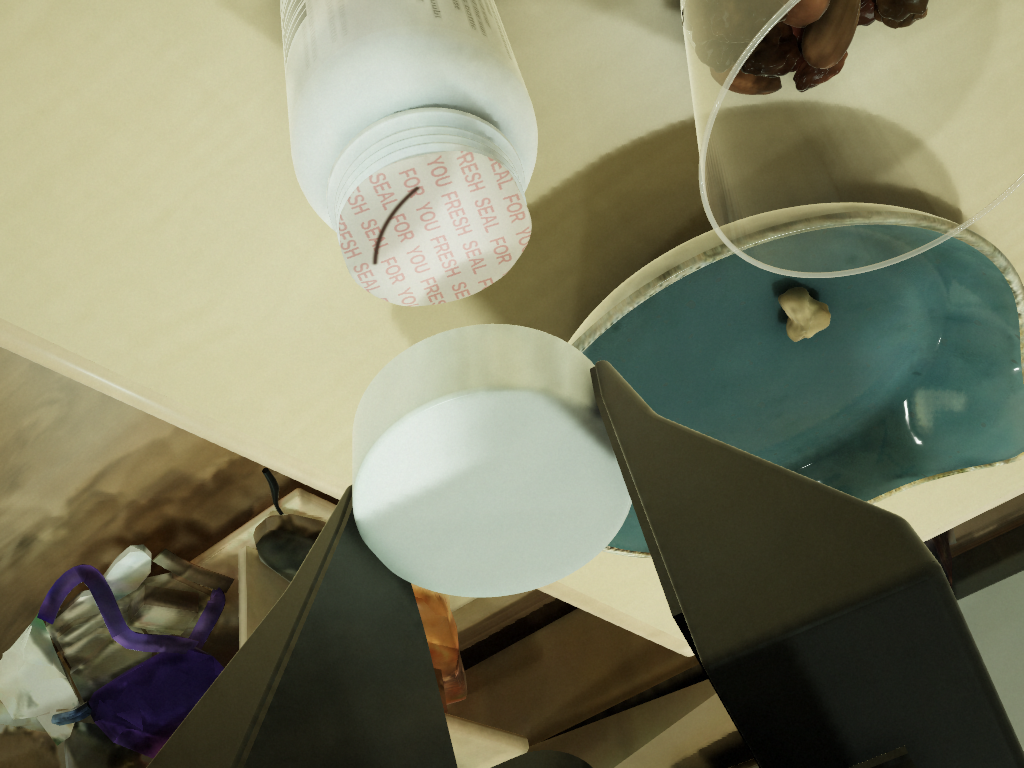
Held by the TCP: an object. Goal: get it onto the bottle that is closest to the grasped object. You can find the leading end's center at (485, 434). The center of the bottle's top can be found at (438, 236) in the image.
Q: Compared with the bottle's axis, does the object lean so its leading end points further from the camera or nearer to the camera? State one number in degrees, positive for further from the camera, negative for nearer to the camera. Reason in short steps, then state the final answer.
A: If it were straight, the object would be seen about 53° from end-on
It's seen about 39° from end-on
Its tail end leans 53 - 39 = 14° nearer to the camera, so its leading end points further from the camera
Final answer: +14
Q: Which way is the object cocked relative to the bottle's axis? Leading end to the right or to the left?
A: Right
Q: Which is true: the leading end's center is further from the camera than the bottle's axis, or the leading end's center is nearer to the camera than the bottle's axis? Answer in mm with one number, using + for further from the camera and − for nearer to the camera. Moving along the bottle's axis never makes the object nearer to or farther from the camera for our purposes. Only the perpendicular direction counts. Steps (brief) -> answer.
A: Leading end at (485, 434), bottle at (438, 236)
Gap along the axis ≈ 40.3 mm
Pushed straight on, it lands at (449, 273)
Its miss has a component of 38.7 px further from the camera
Scale that way ≈ 3.91 px/mm
Offset = 38.7 / 3.91 = 9.9 mm
Final answer: +9.9
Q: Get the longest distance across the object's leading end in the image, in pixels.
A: 263 px
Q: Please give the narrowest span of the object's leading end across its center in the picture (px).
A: 204 px
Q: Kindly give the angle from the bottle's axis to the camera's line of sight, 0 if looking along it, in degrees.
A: 41°
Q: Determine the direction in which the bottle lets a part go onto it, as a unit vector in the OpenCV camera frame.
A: [-0.19, -0.75, 0.64]
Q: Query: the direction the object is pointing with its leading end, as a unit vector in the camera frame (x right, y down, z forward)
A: [-0.12, -0.58, 0.80]
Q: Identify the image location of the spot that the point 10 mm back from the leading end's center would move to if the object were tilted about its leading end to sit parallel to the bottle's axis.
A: (496, 482)
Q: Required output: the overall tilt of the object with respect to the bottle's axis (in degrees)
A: 14°
